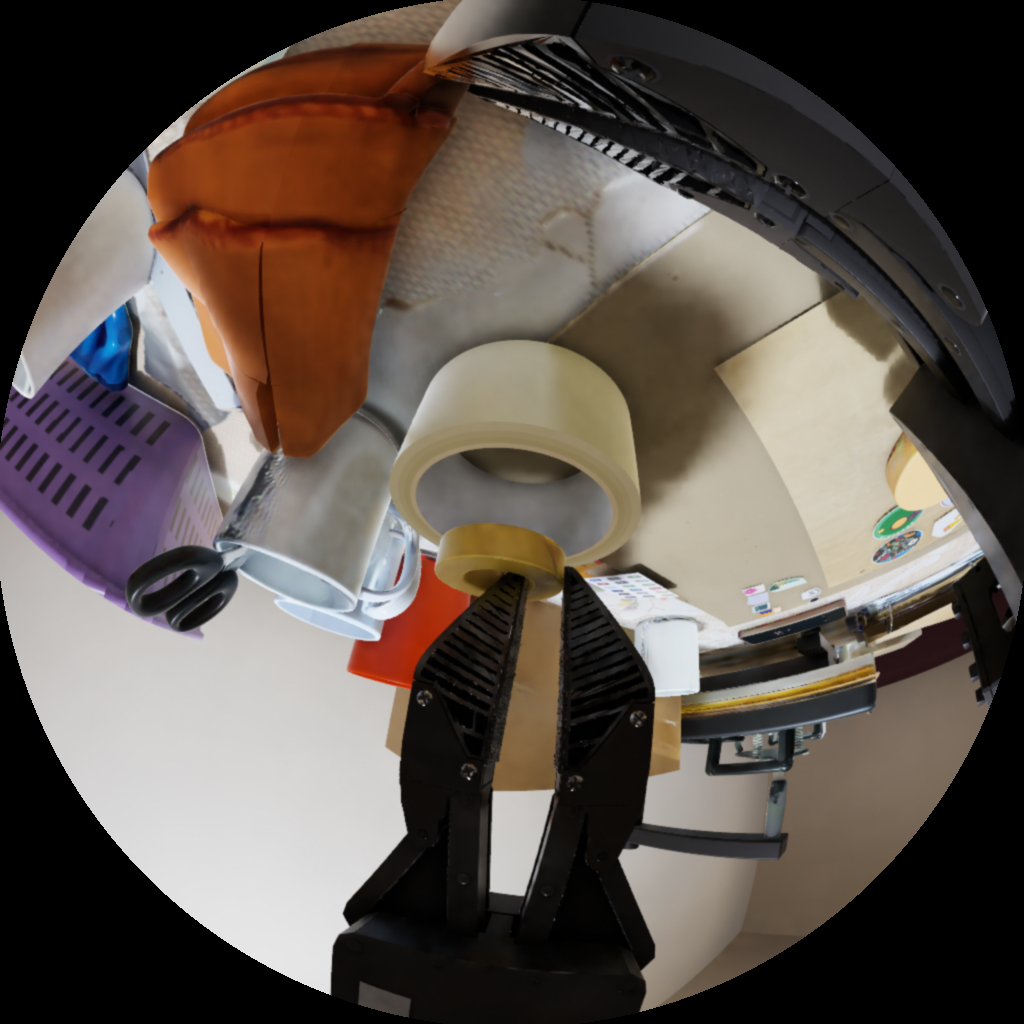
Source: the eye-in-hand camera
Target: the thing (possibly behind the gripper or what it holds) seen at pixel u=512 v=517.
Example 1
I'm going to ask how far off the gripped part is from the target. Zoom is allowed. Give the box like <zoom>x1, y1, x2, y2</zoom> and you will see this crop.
<zoom>340, 280, 760, 700</zoom>
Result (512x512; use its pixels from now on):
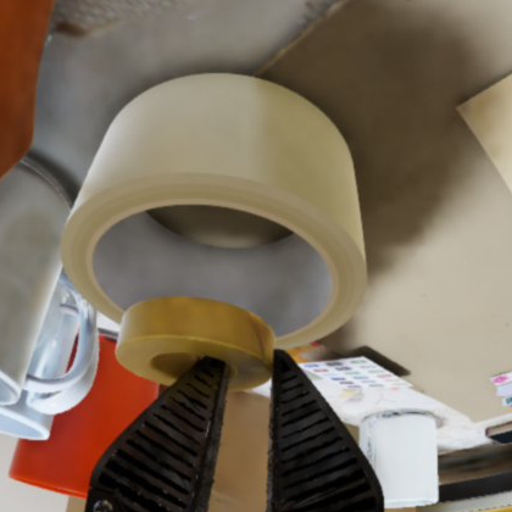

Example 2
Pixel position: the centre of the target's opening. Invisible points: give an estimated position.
x=209, y=288

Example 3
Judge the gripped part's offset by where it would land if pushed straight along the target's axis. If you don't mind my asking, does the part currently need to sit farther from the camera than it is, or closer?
closer

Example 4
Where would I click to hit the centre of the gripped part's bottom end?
x=198, y=332

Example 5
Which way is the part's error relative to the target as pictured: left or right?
Left

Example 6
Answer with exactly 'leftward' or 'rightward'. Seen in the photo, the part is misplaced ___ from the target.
leftward

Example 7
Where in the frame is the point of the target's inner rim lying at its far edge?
x=201, y=340

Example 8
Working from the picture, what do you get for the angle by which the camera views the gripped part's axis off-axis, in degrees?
66.7°

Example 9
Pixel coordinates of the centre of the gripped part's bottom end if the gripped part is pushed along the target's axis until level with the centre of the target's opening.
x=203, y=295

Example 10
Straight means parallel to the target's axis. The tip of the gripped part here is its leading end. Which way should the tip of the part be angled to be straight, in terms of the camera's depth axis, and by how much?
Away from the camera, 3.0°

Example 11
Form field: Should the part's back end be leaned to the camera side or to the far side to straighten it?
The back end should be leaned 3.0° to the camera side.

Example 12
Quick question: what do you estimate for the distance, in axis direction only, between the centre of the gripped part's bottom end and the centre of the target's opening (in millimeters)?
13.6 mm

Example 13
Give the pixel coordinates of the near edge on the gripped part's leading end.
x=203, y=296

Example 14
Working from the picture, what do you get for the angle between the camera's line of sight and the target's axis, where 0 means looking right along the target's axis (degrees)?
57.8°

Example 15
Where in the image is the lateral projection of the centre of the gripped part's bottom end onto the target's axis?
x=204, y=327

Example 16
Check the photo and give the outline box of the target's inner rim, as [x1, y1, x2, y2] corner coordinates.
[91, 204, 332, 342]
